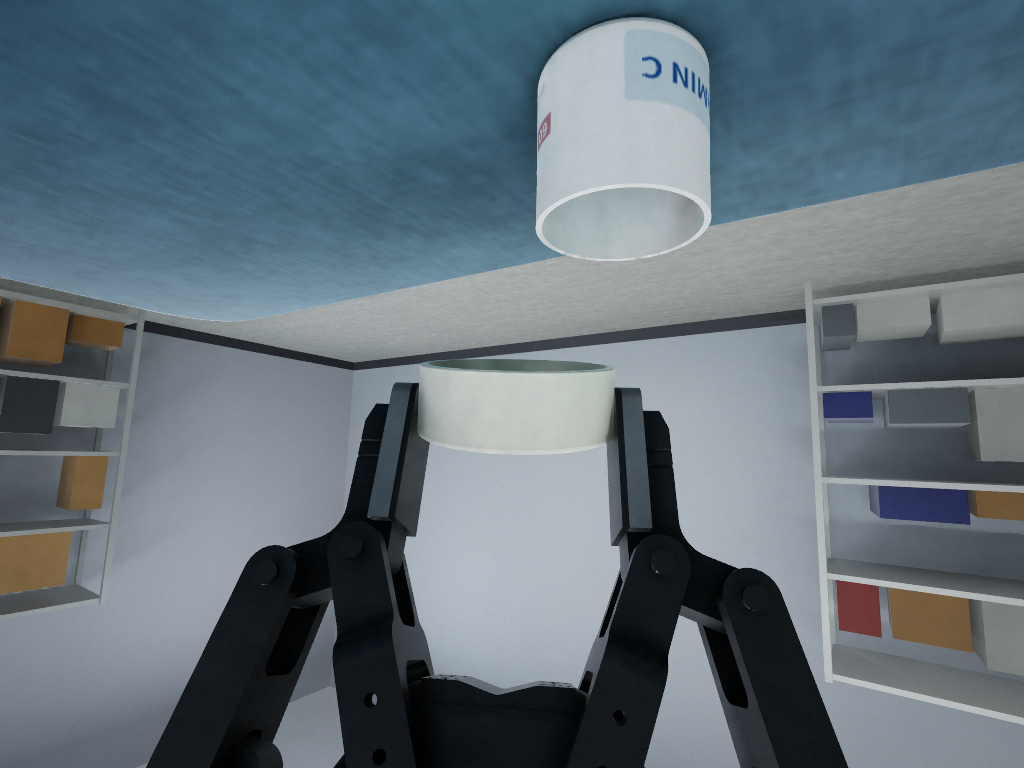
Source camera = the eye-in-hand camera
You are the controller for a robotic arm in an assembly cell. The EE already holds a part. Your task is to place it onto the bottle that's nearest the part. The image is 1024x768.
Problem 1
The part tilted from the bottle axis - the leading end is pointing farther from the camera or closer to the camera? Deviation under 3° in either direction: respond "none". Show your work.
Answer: If it were straight, the part would be seen about 80° from end-on
It's seen about 94° from end-on
Its back end leans 94 - 80 = 14° farther from the camera, so its leading end points closer to the camera
Final answer: Closer
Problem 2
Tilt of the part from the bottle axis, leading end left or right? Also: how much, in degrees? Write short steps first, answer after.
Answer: Leading end at [517, 364]
10 mm back along its center line: [516, 400]
If it were straight, that would be at [516, 400]
The difference has a component of 0.5 px left
At about 3.6 px/mm, that's 0.5 / 3.6 = 0.1 mm
Its back end leans asin(0.1 / 10) = 1° that way, so its leading end points right
Final answer: 1° right
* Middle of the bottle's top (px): [620, 228]
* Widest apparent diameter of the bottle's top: 177 px
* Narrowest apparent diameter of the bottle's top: 77 px
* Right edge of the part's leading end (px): [614, 366]
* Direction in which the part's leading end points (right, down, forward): [0.02, -0.99, -0.10]
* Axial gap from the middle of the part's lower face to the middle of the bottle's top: 40.2 mm
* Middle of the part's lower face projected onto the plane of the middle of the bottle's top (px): [521, 226]
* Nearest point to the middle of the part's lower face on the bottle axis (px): [620, 366]
